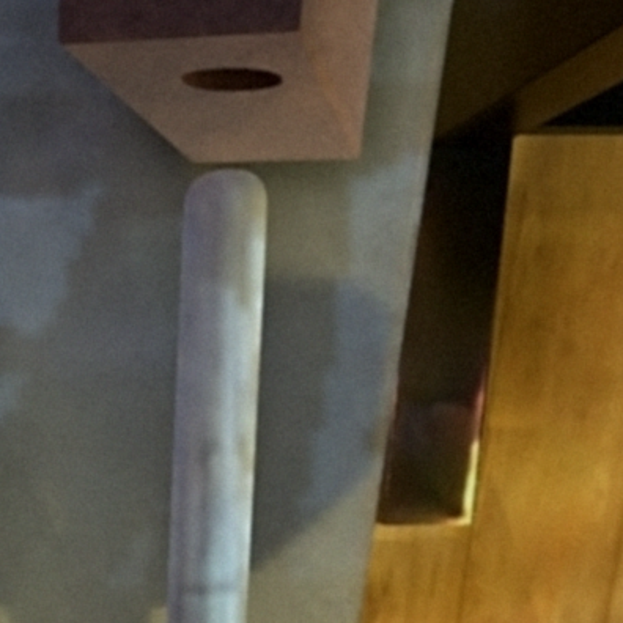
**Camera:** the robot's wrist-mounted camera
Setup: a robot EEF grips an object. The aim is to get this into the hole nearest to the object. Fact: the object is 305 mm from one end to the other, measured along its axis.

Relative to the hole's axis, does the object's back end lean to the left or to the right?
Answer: right
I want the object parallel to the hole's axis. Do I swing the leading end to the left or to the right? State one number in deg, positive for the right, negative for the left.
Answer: 2.6
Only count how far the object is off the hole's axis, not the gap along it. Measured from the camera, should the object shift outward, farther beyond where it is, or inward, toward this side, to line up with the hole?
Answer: Inward
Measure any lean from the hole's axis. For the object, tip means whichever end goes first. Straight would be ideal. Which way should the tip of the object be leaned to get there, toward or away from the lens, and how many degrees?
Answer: Toward the lens, 9.2°
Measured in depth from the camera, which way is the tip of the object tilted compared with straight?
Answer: Away from the camera
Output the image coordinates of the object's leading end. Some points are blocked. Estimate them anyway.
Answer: [227, 173]
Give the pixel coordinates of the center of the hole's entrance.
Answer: [231, 80]
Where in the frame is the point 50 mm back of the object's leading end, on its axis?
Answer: [212, 548]
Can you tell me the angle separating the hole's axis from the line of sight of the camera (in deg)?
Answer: 76.3°
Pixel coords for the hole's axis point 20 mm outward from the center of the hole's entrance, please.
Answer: [217, 247]
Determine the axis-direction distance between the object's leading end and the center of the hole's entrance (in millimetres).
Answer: 11 mm
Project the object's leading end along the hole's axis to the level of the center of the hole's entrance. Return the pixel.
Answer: [234, 84]
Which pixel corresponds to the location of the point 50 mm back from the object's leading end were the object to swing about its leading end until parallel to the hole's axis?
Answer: [196, 545]
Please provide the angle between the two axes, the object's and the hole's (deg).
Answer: 9.6°
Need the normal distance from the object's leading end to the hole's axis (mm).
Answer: 2 mm
